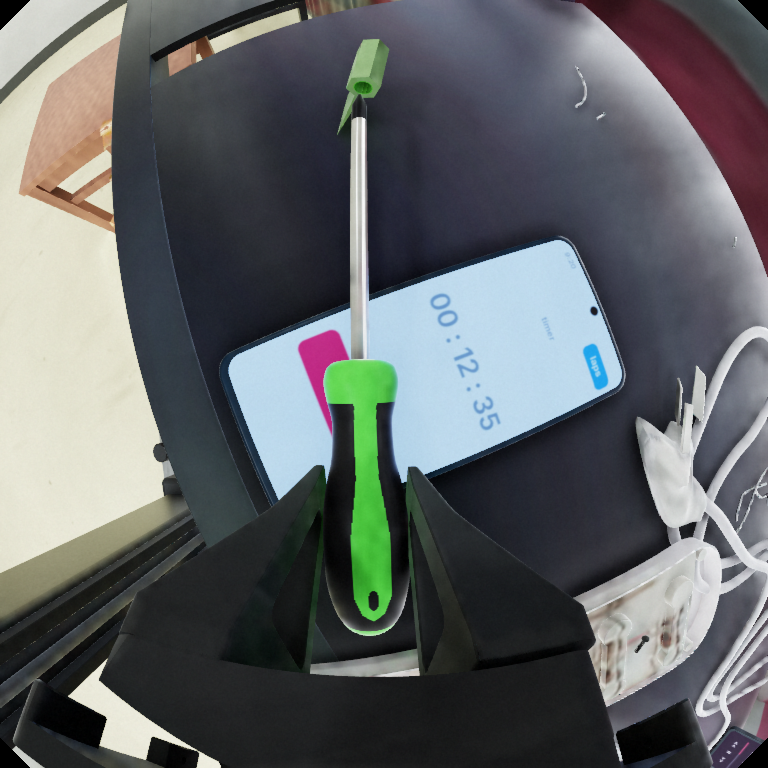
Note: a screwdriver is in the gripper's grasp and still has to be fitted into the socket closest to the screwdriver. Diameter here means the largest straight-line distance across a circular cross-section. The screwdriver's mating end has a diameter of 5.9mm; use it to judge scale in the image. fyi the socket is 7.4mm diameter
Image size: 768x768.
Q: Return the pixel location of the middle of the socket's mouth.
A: (363, 87)

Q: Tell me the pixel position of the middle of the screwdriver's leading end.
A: (359, 95)

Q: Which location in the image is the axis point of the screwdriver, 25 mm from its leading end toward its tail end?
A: (358, 138)

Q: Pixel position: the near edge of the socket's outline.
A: (364, 81)

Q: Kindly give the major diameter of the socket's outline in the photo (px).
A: 18

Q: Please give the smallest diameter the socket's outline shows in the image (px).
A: 12

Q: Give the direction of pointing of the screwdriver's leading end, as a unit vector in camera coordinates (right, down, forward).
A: [-0.02, -1.00, 0.01]

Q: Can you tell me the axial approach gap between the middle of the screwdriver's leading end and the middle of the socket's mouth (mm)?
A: 8

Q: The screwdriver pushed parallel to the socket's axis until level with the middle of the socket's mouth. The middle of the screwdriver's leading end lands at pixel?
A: (362, 84)

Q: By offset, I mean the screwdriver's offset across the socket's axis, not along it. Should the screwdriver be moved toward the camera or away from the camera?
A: away from the camera

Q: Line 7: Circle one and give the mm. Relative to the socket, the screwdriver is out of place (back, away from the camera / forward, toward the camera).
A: Forward, toward the camera, 2 mm

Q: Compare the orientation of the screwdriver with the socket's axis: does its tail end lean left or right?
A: right
